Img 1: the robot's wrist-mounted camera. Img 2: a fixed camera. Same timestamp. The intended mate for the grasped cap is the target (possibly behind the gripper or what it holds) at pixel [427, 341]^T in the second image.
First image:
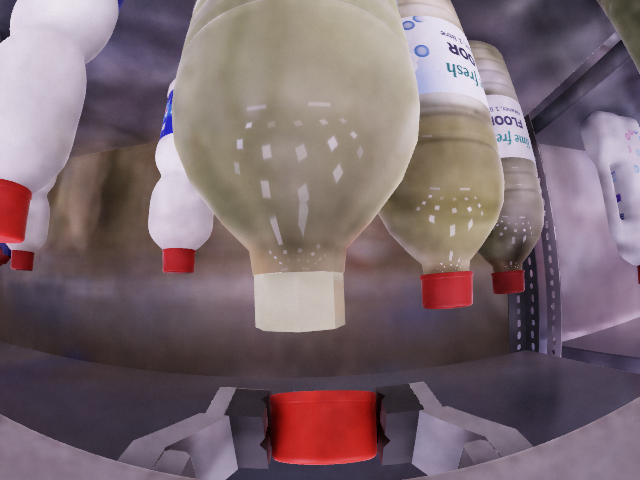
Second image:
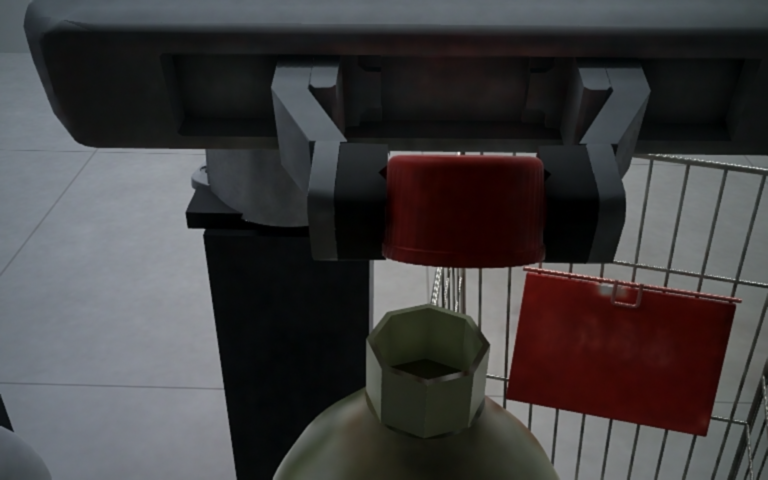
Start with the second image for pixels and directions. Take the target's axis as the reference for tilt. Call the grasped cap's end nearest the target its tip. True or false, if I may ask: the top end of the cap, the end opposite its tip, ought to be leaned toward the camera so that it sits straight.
True
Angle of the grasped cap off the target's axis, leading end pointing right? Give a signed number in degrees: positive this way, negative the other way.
3
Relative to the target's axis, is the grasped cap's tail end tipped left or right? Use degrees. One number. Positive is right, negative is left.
-3
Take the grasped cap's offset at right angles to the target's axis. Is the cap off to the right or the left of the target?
It's off to the right.
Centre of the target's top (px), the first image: (299, 326)
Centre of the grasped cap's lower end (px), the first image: (322, 397)
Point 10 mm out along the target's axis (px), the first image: (301, 360)
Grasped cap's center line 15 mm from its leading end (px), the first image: (324, 447)
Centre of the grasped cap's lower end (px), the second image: (462, 255)
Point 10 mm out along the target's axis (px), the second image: (429, 302)
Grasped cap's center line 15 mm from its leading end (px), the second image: (464, 177)
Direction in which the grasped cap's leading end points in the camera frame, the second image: [-0.01, 0.99, 0.13]
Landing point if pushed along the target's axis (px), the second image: (455, 341)
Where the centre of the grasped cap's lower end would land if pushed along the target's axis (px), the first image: (320, 326)
